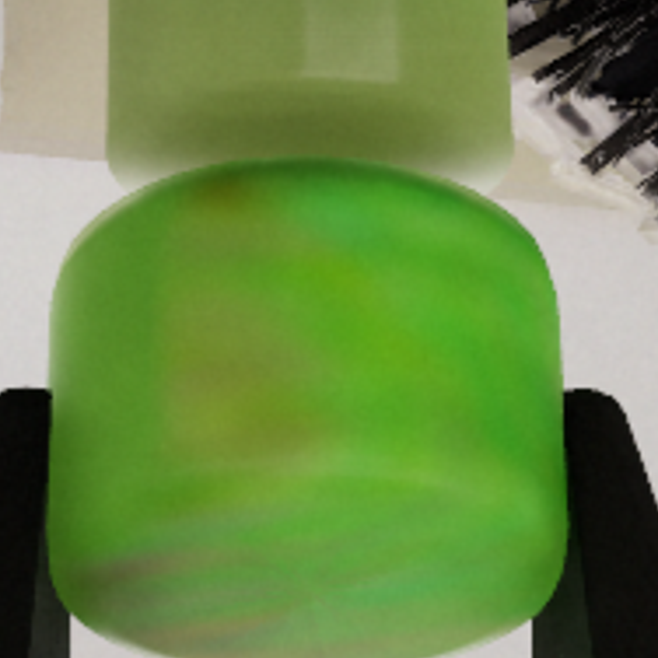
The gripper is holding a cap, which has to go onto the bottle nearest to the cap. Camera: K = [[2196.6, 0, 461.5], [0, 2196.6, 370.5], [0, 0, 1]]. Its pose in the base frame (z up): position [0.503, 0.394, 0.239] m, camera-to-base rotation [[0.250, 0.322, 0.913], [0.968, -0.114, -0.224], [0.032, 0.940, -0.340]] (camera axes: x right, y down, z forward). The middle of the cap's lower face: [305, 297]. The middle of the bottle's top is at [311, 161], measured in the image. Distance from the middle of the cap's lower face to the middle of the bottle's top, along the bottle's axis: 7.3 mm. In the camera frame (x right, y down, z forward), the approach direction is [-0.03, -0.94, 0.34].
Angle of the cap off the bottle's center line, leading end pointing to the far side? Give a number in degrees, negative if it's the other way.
+9.8

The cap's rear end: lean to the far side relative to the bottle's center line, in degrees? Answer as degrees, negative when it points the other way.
-9.8

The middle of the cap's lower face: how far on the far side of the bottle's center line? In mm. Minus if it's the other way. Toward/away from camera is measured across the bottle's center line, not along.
+3.7

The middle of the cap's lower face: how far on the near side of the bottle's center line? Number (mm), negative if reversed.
-3.7

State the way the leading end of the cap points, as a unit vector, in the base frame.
[0.16, -0.05, -0.99]

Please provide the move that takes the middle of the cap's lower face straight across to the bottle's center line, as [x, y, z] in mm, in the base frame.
[-3.4, 1.5, 0.0]

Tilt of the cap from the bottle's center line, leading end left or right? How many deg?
0.0 degrees

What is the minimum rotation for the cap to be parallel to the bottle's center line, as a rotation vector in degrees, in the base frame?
[3, 9, 0]

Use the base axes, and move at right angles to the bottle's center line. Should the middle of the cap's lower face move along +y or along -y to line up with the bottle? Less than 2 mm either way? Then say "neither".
neither

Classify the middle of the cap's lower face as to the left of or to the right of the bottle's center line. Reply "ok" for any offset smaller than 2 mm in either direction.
ok

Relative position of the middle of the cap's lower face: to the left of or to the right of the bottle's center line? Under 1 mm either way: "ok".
ok

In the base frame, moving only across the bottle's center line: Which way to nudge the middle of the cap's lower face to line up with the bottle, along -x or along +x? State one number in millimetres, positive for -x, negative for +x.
+3.4
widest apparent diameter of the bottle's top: 409 px
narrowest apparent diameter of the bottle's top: 175 px
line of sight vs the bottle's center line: 64.6 degrees
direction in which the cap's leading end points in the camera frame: [-0.04, -0.87, 0.49]
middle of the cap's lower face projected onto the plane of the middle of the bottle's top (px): [304, 187]
